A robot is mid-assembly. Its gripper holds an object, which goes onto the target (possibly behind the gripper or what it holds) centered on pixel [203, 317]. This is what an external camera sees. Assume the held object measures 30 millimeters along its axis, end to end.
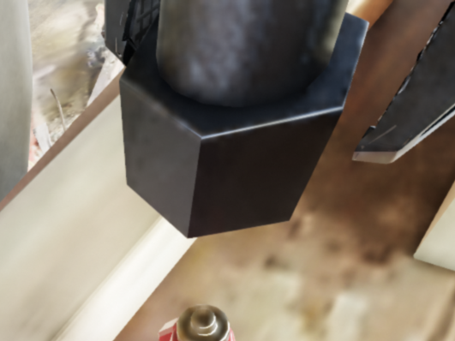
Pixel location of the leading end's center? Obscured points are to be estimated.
(216, 169)

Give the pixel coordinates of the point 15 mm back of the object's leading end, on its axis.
(238, 59)

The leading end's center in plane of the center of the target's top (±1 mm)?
No

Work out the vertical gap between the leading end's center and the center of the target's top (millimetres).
33

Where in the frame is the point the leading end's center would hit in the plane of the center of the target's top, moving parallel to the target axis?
(208, 300)

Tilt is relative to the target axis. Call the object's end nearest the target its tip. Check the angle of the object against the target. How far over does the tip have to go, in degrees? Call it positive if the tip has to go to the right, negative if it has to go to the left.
+5.6°

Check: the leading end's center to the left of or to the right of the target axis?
Right

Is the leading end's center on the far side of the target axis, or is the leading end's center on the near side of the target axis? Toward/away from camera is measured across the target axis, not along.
Far side

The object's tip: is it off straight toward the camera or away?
Away, by 4.9°.
